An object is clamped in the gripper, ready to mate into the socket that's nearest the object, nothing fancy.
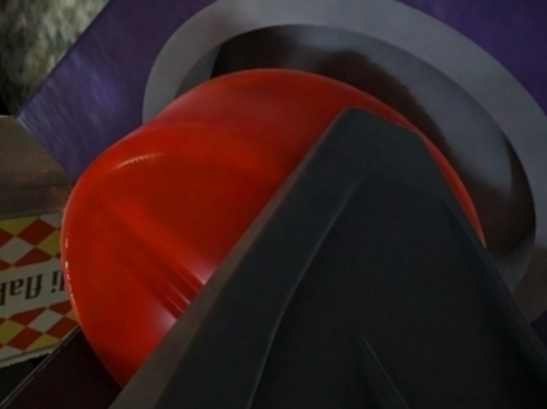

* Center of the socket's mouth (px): x=327, y=205
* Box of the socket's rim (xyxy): [168, 24, 535, 336]
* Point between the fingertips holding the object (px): x=221, y=239
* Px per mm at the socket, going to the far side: 4.6
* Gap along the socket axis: 7 mm
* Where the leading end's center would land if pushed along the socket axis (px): x=307, y=223
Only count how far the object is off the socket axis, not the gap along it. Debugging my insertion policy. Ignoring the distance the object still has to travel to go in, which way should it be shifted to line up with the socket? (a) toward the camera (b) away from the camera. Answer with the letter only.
a
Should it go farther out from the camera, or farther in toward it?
Farther in toward the camera, 6 mm.
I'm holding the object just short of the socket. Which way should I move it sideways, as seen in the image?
Right.
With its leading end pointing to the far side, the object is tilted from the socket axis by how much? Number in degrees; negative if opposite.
12
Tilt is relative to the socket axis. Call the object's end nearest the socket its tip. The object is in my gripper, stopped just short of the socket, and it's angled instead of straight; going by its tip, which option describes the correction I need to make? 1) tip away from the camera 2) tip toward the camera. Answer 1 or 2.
2
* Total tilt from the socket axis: 12°
